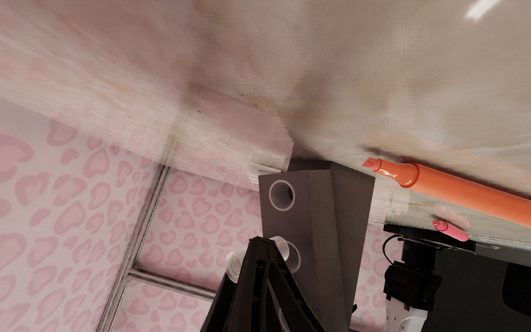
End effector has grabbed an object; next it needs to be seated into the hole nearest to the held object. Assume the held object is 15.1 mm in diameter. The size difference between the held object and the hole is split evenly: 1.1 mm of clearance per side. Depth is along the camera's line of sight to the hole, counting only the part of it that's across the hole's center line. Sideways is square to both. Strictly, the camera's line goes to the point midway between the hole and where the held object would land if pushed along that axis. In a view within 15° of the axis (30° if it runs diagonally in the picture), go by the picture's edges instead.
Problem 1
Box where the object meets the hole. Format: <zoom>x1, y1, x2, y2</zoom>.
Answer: <zoom>220, 210, 320, 310</zoom>
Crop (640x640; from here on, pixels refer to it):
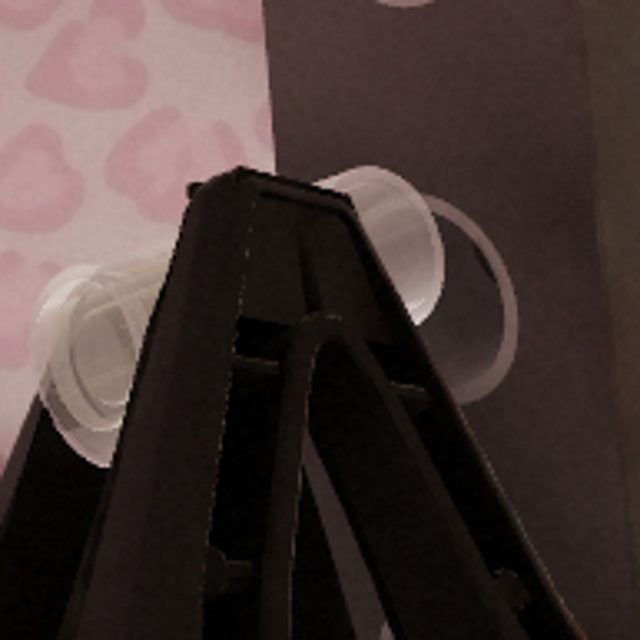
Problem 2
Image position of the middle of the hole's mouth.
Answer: (427, 297)
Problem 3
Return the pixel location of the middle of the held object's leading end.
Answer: (381, 246)
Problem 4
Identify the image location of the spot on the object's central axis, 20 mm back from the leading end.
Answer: (236, 304)
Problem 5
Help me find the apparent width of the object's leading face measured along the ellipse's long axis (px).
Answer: 167
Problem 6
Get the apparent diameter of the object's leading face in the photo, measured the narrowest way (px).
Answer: 116
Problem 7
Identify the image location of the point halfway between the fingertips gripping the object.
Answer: (214, 255)
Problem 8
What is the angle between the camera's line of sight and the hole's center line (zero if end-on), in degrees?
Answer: 39.1
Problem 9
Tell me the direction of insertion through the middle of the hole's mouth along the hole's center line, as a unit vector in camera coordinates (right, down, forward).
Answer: [0.62, 0.00, 0.78]
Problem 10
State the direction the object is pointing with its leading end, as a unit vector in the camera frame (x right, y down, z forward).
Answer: [0.67, 0.04, 0.74]
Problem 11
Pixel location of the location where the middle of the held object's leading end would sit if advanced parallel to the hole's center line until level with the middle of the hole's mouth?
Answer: (415, 228)
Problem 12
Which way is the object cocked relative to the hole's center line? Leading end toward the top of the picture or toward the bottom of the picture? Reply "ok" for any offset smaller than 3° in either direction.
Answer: down
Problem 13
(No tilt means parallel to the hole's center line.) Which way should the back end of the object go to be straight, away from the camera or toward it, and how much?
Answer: Toward the camera, 1.5 degrees.
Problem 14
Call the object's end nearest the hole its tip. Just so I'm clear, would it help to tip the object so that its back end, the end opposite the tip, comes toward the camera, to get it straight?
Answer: Yes
